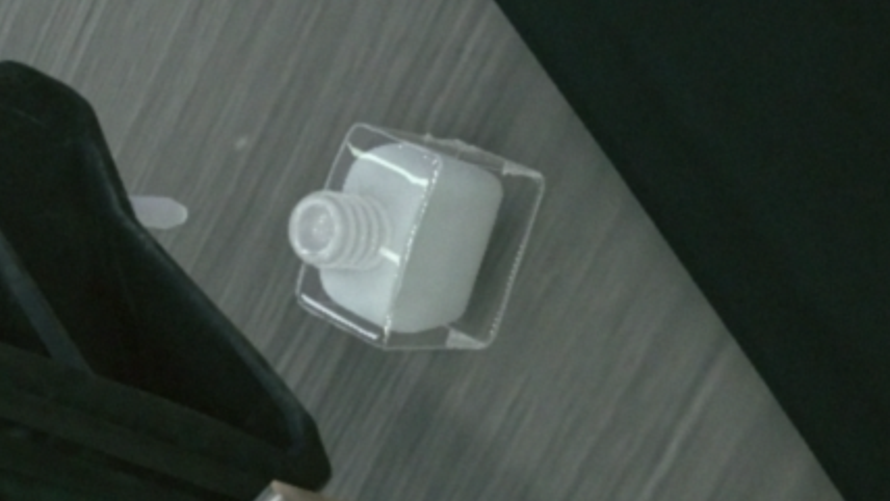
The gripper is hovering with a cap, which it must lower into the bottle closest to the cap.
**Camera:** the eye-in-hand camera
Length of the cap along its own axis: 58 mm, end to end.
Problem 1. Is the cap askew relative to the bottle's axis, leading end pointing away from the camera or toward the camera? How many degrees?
away, 3.5°
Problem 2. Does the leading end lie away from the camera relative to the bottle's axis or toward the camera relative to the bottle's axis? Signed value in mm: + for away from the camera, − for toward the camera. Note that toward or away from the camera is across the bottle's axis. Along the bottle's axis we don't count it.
3
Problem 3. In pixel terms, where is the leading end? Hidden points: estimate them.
(181, 214)
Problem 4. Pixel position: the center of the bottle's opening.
(312, 228)
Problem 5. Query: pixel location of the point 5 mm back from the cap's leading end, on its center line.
(157, 212)
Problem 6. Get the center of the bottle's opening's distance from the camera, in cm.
23.7 cm
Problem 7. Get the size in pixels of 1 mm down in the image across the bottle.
6.6
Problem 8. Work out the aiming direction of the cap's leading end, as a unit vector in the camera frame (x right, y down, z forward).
[0.64, 0.14, 0.76]
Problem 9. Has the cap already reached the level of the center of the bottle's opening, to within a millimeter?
no
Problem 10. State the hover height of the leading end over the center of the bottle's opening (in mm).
25 mm
